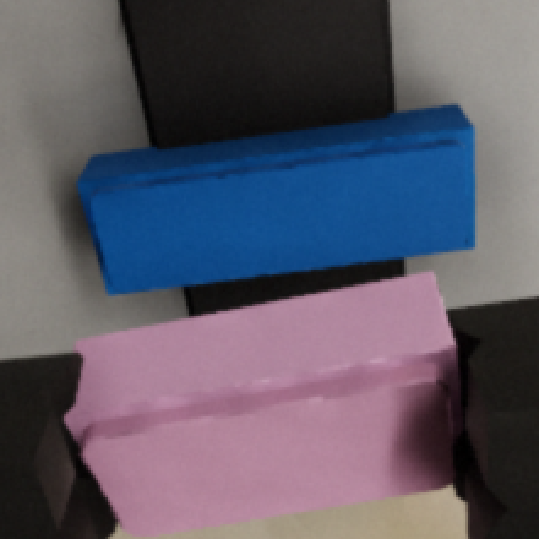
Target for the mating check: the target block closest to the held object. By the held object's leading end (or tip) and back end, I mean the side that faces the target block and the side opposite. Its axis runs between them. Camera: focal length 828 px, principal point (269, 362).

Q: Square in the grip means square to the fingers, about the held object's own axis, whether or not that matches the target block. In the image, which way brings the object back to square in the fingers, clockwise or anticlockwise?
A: clockwise
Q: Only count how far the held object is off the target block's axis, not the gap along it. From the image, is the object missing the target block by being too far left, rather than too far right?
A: Yes
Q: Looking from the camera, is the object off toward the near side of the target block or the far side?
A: Far side
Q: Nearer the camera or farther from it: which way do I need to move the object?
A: Nearer the camera.
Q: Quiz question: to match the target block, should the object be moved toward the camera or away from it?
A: Toward it
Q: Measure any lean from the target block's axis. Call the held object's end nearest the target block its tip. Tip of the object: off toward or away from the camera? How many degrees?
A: Toward, 9.7°
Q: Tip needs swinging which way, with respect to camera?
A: Away from the camera.
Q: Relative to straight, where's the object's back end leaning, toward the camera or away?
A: It's leaning away from the camera.
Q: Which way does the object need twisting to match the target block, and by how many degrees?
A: Clockwise, 4.5°
